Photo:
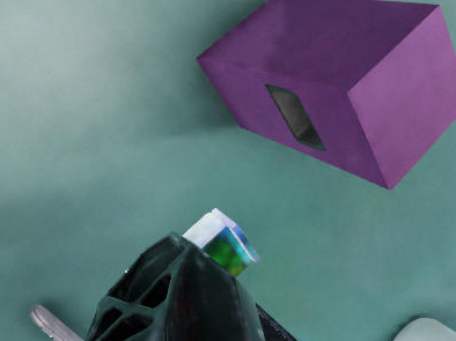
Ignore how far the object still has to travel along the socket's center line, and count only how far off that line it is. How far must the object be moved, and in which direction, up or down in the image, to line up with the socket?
8.9 mm up
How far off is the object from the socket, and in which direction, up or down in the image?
8.9 mm down
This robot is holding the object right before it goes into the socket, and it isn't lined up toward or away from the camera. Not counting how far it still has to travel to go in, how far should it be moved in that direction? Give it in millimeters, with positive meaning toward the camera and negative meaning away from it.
+3.9 mm
